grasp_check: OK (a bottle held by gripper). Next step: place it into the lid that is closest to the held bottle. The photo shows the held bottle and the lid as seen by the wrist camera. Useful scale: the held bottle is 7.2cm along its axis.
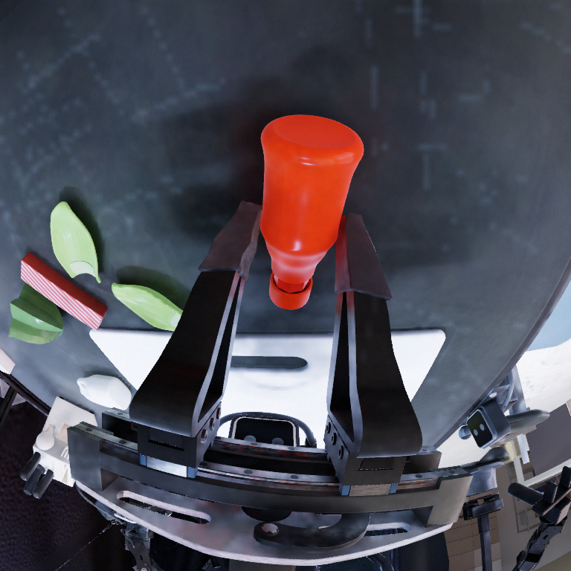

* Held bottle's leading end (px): (291, 278)
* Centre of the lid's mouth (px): (291, 278)
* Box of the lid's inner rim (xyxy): [273, 265, 309, 293]
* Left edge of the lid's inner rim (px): (273, 275)
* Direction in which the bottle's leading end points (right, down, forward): [-0.08, 0.58, 0.81]
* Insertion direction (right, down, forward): [-0.10, 0.64, 0.76]
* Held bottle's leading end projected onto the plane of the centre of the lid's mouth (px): (290, 284)
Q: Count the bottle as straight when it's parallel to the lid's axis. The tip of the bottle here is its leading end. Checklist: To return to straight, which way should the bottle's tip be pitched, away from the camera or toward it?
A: The tip should be pitched 5° toward the camera.
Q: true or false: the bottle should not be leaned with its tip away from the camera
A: true
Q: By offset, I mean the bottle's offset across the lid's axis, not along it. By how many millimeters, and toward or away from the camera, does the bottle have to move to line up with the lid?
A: 4 mm away from the camera.
